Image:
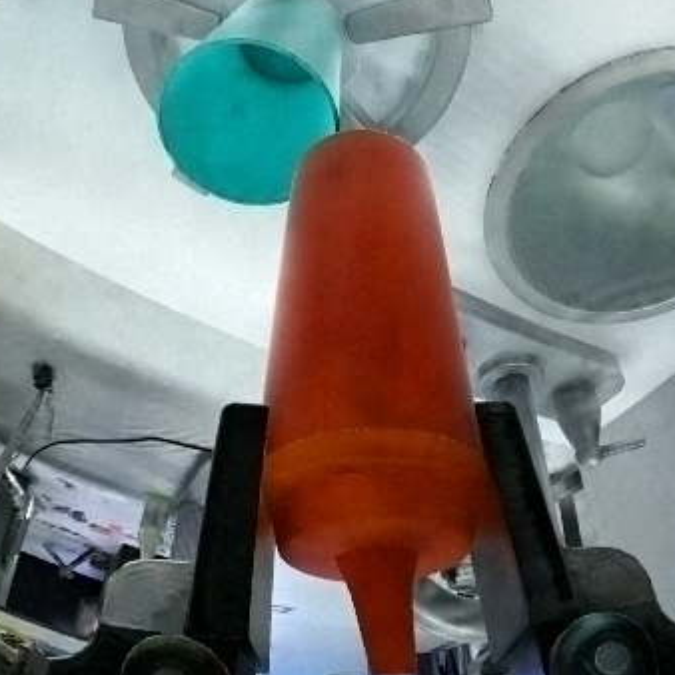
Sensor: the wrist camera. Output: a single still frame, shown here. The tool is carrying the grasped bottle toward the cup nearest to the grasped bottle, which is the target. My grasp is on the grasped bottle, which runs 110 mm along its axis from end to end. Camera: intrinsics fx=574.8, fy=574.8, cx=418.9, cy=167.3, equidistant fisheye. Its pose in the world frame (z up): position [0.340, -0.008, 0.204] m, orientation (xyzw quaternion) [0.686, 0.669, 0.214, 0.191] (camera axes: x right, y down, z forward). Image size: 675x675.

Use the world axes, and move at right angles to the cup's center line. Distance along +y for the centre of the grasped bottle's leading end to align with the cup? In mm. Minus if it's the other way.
-28.9
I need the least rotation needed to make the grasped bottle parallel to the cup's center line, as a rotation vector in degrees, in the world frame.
[1, -2, 0]
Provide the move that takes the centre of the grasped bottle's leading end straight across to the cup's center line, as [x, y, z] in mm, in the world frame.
[-14.7, -28.9, 0.0]
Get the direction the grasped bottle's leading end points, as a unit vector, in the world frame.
[-0.03, -0.02, -1.00]
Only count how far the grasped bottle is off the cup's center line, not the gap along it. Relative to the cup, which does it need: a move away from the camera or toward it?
toward
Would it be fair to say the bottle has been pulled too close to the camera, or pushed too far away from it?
pushed
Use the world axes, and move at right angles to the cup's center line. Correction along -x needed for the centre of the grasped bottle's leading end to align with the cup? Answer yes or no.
Yes
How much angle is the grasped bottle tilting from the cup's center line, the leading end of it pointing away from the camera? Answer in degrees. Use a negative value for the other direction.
-1
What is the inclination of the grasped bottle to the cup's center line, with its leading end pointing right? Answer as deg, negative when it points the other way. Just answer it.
-2
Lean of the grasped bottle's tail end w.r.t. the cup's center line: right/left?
Right
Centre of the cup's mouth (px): [245, 129]
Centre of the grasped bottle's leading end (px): [362, 185]
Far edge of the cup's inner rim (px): [233, 200]
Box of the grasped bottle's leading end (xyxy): [293, 126, 430, 236]
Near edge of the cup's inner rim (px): [261, 46]
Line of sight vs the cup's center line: 32°
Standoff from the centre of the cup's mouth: 5.1 mm
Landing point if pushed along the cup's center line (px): [363, 174]
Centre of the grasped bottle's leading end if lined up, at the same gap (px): [240, 139]
